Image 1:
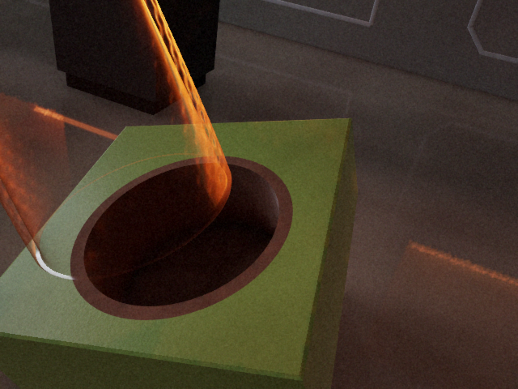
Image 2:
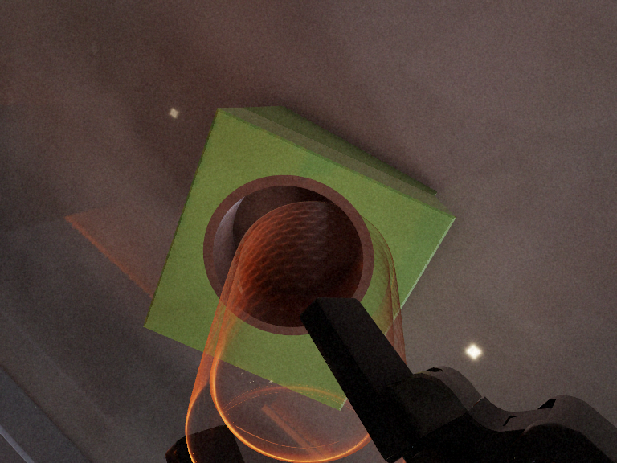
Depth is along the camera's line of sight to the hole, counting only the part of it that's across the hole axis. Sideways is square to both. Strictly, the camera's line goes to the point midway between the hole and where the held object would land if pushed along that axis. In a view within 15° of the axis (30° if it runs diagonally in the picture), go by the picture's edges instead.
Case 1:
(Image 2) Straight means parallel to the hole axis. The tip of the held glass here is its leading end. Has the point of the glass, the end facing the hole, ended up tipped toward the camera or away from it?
Toward the camera
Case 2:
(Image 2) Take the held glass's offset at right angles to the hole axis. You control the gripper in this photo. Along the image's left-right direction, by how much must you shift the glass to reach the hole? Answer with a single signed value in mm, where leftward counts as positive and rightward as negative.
+14.7 mm
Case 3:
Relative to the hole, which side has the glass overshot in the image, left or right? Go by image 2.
Right
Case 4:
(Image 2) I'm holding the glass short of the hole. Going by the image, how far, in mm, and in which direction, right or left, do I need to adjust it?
14.7 mm, left
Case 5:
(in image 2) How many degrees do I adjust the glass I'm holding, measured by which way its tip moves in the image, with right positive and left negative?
3°
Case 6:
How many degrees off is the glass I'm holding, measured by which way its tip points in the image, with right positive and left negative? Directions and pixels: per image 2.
-3°
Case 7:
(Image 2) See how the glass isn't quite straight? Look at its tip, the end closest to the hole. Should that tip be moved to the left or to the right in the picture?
Right
